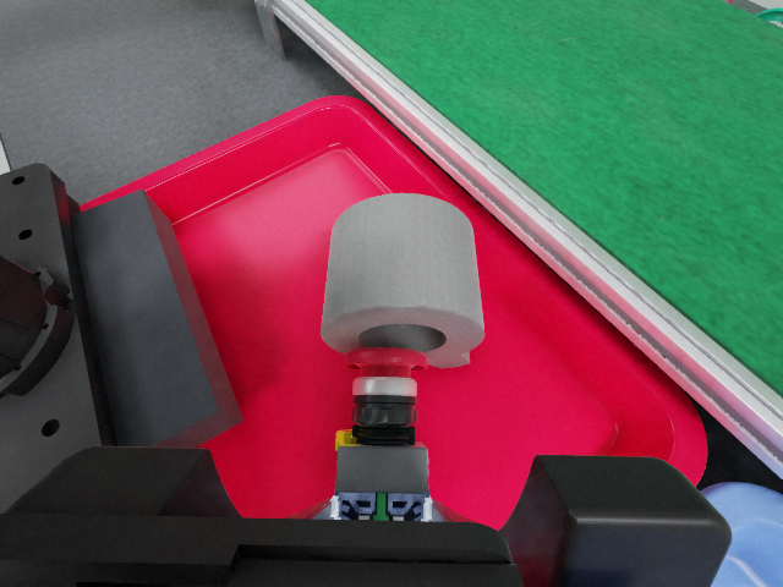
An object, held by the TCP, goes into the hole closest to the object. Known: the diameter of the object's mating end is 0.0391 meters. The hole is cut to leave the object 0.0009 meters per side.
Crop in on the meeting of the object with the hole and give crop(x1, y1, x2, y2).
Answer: crop(230, 270, 530, 570)
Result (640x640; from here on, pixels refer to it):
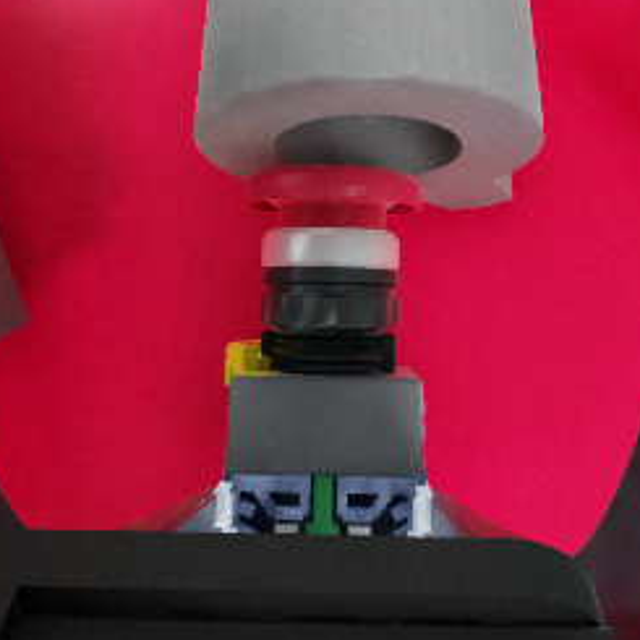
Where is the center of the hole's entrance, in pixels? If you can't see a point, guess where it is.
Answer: [367, 150]
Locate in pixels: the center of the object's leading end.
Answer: [332, 171]
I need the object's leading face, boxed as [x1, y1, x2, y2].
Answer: [252, 157, 412, 183]
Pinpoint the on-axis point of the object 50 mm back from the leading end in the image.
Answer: [326, 420]
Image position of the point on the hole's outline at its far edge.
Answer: [365, 179]
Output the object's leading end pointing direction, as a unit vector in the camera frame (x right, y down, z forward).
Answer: [0.02, -0.95, 0.31]
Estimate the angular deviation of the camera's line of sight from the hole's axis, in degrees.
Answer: 70°
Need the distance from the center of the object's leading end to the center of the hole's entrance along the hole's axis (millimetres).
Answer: 3.4 mm
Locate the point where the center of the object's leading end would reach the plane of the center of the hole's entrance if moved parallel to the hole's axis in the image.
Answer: [332, 156]
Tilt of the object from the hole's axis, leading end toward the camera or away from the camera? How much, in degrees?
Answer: Toward, 9°
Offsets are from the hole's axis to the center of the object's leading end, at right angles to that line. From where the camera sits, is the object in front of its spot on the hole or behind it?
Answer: behind
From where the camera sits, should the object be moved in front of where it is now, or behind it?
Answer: in front
